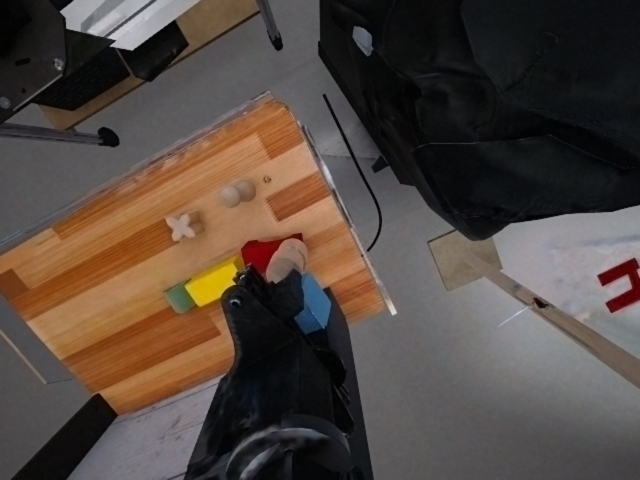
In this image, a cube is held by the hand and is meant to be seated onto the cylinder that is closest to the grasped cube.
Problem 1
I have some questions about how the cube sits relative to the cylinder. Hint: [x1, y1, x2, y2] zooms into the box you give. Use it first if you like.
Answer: [220, 220, 370, 370]
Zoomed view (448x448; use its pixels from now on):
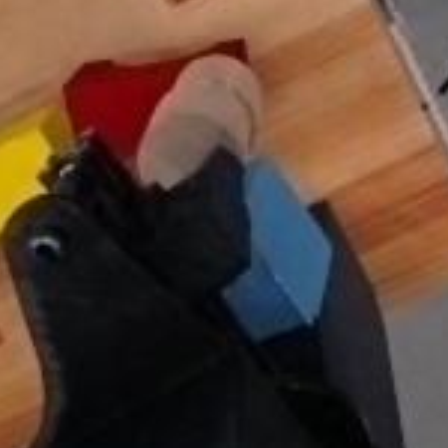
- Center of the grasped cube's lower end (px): (249, 221)
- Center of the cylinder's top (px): (190, 163)
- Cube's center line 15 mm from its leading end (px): (235, 260)
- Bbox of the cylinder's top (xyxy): [137, 113, 243, 211]
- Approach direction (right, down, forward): [0.01, -0.26, 0.97]
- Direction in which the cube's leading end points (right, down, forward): [0.16, -0.41, 0.90]
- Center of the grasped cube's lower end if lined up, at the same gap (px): (176, 201)
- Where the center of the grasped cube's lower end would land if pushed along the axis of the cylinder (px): (255, 181)
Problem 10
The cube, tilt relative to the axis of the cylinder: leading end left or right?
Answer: Right
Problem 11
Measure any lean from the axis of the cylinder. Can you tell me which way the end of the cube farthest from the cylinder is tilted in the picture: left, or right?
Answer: Left
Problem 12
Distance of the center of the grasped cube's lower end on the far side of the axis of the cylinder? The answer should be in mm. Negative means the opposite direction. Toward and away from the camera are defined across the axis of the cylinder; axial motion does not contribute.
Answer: +0.8
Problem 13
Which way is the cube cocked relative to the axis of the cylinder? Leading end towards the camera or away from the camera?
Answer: Towards
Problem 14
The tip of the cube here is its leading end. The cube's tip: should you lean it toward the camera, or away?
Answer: away
